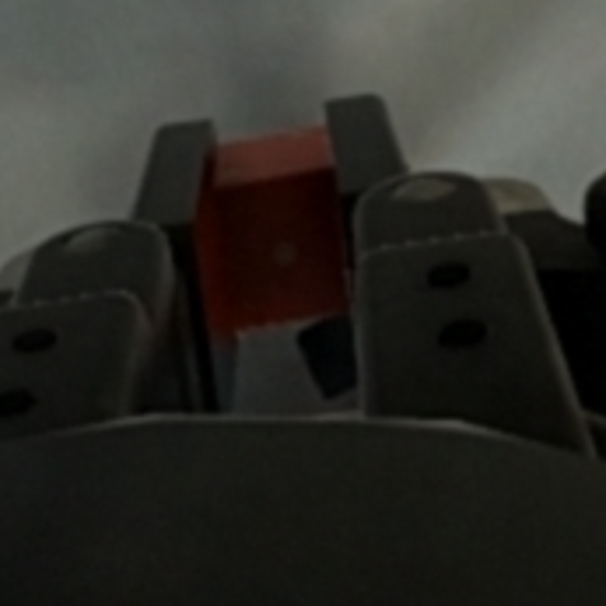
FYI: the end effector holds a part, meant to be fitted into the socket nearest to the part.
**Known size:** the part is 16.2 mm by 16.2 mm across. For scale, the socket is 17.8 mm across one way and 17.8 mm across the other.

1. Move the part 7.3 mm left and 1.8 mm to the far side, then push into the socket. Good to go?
No. That move goes the wrong way. Swing the part's tail end 15° left, pivoting on its leading end. Turn it 5° counterclockwise, as seen from its tail end. Move the part 7.3 mm right and 1.8 mm to the far side. Then push it straight in.
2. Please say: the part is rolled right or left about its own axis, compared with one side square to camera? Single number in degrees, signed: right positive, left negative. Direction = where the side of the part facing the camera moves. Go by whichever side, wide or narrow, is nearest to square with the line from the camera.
1
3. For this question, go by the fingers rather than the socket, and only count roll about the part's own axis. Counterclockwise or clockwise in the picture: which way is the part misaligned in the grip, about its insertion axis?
counterclockwise
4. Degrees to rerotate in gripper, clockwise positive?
+5°
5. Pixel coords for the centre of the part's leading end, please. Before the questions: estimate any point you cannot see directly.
(289, 296)
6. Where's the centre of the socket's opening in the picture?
(378, 330)
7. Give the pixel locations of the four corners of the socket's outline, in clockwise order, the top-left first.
(292, 334), (428, 264), (472, 326), (323, 404)
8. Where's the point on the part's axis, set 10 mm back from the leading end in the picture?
(275, 209)
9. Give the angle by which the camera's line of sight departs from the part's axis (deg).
67°
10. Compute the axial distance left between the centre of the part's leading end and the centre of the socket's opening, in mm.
9.3 mm
